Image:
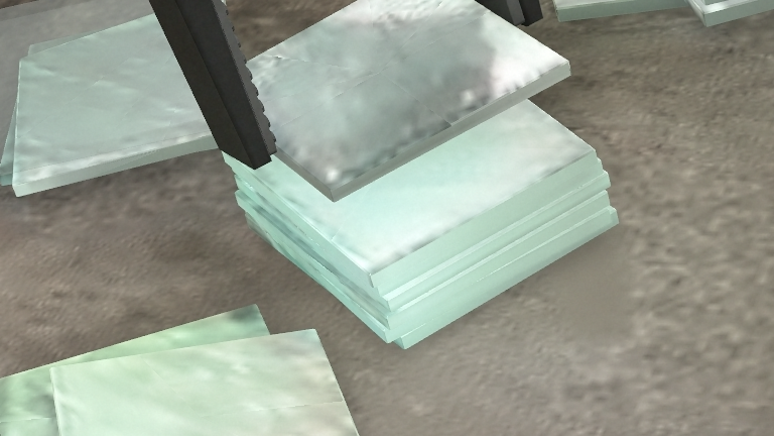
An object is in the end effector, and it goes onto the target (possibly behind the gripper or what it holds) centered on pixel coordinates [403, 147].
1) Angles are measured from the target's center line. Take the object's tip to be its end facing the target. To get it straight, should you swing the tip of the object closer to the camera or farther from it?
farther
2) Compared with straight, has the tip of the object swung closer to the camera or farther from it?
closer
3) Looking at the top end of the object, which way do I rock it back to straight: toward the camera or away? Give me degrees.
Toward the camera, 3.3°
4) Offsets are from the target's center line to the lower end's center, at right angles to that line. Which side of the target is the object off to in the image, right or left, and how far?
Left, 1 mm
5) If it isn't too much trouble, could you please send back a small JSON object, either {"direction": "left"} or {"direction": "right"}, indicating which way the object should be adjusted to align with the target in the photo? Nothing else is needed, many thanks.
{"direction": "right"}
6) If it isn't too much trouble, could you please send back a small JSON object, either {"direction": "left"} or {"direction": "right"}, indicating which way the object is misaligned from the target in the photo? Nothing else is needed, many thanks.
{"direction": "left"}
